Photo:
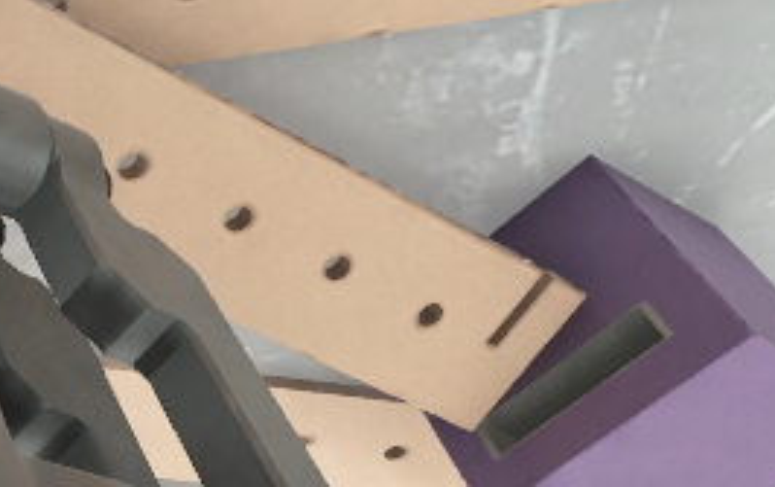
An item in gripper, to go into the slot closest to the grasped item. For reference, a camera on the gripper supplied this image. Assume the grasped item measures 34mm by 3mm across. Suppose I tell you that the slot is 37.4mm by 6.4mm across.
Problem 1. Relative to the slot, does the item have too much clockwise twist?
No.
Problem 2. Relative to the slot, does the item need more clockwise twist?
Yes.
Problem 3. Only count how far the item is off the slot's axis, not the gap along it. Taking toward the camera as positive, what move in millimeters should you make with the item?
6.4 mm
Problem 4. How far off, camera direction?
6.4 mm too far from the camera.
